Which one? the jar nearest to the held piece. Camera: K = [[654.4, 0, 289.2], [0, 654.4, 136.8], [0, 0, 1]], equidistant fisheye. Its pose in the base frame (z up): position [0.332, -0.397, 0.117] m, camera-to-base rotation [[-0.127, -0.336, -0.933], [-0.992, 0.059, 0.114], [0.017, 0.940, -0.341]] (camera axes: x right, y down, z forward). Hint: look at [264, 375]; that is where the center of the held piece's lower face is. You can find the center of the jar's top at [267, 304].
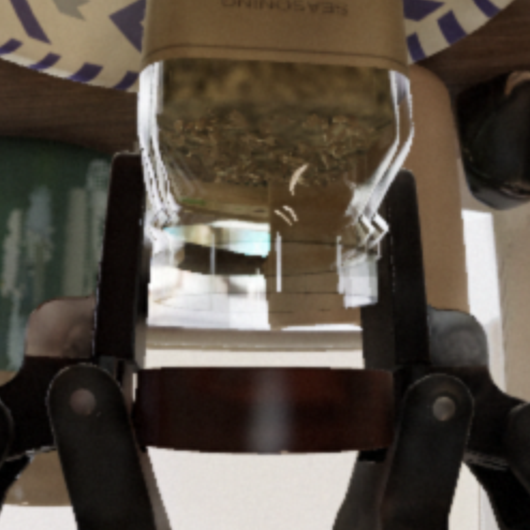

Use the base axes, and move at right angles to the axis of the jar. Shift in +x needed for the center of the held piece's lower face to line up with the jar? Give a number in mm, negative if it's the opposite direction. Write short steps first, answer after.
Move right ≈ 0.6 mm, along [-0.16, -0.99, 0.00]
Move away from the camera ≈ -4.0 mm, along [-0.99, 0.16, 0.00]
x: 0.6 × -0.16 + -4.0 × -0.99 = 3.9 mm
=> 3.9
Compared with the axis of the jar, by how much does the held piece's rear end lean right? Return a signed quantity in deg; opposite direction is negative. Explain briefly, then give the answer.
Leading end at [264, 375]
10 mm back along its center line: [264, 433]
If it were straight, that would be at [265, 433]
The difference has a component of 0.9 px left
At about 6.04 px/mm, that's 0.9 / 6.04 = 0.1 mm
Its rear end leans asin(0.1 / 10) = 1° that way, so its leading end points right
=> -1
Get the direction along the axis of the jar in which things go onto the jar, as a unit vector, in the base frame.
[0.00, 0.00, -1.00]
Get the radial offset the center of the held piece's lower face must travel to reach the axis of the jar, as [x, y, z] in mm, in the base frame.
[3.9, -1.2, 0.0]
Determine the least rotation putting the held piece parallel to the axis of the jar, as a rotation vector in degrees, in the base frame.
[0, -4, 0]
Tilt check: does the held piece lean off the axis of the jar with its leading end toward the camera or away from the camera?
away
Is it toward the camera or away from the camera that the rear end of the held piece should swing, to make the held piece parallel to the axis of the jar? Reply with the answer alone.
away
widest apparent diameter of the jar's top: 225 px
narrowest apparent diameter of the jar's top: 21 px
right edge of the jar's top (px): [379, 301]
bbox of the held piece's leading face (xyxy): [136, 365, 392, 381]
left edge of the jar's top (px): [154, 303]
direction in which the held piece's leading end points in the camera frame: [0.00, -0.91, 0.41]
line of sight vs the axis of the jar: 85°
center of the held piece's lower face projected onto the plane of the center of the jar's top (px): [263, 306]
